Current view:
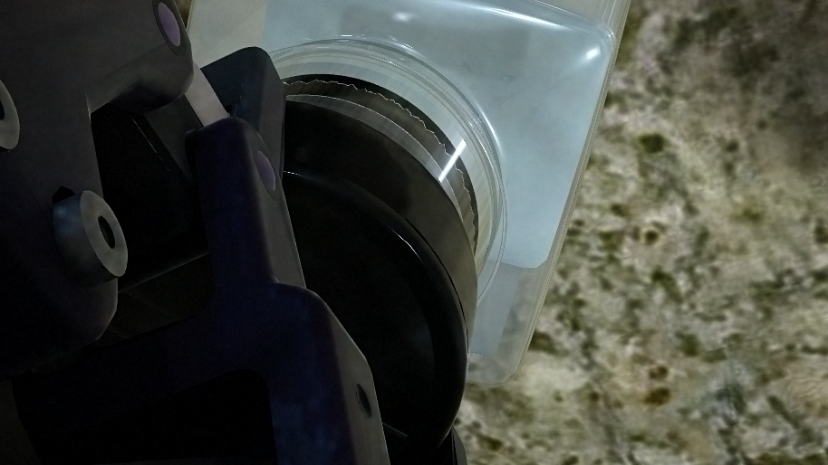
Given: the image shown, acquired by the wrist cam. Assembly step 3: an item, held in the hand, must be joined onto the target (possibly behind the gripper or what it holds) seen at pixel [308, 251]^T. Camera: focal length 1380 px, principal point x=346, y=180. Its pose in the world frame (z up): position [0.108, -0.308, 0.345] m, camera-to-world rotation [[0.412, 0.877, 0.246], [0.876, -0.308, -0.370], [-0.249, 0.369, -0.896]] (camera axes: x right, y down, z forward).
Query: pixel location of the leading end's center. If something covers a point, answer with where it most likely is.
x=281, y=276
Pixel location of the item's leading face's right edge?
x=478, y=289
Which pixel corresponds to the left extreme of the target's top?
x=156, y=234
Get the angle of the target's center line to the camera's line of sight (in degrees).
30°
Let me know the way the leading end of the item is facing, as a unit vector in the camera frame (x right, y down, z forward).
[0.16, -0.45, 0.88]
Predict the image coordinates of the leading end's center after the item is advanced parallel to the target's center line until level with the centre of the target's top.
x=315, y=226
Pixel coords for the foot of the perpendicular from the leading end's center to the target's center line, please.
x=274, y=302
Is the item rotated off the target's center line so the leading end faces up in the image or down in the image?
up
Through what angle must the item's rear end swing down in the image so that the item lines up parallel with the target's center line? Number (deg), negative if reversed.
-5
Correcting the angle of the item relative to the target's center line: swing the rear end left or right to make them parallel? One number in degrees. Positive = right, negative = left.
-5
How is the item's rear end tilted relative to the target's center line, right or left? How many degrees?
right, 5°
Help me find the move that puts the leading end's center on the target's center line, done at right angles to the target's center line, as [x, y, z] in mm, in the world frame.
[3.4, -2.9, 0.0]
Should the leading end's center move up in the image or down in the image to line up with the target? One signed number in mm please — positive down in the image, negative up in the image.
4.3
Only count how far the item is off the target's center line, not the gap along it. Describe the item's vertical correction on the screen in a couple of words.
Move it down
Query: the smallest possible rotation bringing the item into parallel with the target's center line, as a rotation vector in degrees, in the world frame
[3, -7, 0]
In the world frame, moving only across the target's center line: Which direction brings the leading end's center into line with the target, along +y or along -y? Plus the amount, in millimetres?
-y, 2.9 mm
